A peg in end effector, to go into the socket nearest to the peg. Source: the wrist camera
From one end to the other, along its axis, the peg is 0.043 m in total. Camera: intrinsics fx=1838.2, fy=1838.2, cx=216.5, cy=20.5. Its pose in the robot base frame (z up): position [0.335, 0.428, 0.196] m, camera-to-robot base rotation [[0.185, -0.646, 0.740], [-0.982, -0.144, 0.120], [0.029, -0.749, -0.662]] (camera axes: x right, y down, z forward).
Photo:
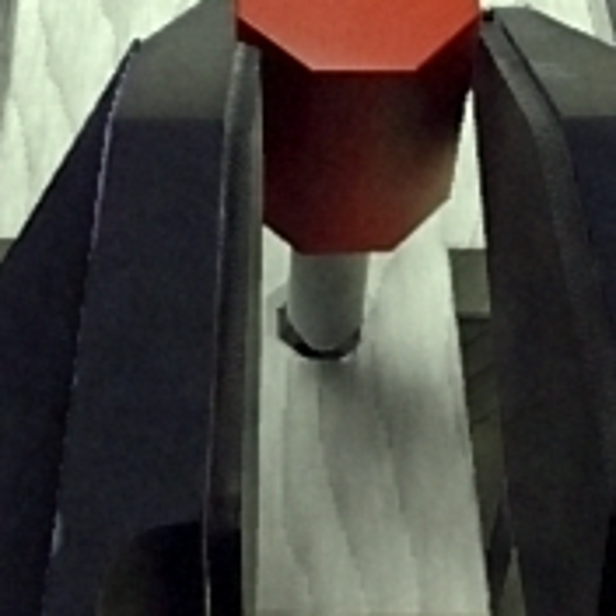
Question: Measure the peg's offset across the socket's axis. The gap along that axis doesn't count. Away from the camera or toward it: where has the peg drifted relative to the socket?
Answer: Toward it
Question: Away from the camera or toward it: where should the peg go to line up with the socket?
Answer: Away from it
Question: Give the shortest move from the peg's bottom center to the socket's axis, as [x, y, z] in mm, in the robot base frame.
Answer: [3.3, 0.4, 0.0]
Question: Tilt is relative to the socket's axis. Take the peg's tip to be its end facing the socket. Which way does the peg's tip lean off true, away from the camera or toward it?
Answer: Away
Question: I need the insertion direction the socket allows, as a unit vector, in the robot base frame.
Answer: [0.00, 0.00, -1.00]
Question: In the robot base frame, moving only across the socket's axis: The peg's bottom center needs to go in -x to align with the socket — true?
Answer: No
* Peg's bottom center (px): (322, 334)
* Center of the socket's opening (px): (321, 316)
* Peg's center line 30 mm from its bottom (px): (344, 104)
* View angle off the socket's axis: 40°
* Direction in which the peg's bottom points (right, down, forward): [-0.01, 0.65, 0.76]
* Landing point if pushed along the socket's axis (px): (320, 349)
